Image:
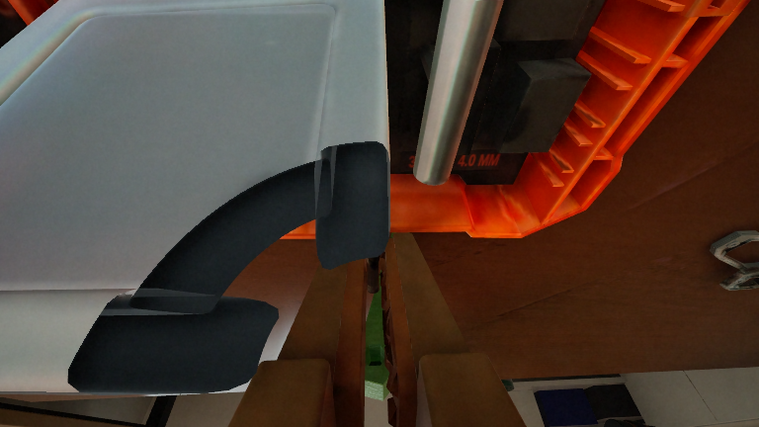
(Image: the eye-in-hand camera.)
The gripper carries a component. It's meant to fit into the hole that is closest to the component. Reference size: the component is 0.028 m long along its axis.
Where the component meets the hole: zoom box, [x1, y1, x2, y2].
[280, 230, 440, 390]
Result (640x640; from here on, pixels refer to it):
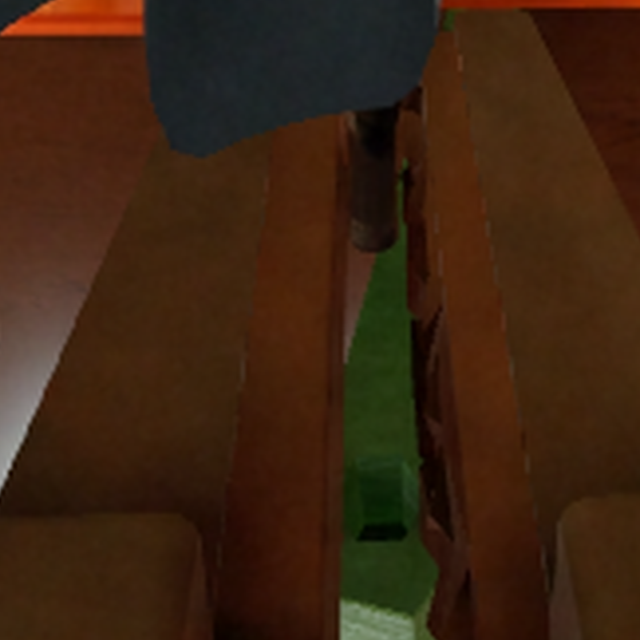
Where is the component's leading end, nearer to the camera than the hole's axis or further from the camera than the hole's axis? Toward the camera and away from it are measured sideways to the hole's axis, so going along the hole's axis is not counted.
further
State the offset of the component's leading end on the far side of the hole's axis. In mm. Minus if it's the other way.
+8.5
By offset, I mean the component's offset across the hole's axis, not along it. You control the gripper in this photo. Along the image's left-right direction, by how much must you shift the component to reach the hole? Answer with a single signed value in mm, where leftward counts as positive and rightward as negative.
+0.7 mm
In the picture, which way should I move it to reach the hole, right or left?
left
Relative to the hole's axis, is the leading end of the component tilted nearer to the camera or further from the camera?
nearer
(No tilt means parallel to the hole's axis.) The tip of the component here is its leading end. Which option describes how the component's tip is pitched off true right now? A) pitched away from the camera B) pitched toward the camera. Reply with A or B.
B
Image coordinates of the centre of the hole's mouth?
(379, 497)
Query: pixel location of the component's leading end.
(374, 240)
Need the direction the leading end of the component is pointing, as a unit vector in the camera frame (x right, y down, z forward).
[0.01, 0.92, 0.40]
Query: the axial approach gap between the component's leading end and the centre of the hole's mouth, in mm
19.2 mm
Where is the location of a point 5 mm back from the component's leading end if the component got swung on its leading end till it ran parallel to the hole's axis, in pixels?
(371, 198)
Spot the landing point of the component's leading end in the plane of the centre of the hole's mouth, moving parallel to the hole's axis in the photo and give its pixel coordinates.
(381, 366)
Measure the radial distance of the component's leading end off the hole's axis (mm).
8.5 mm
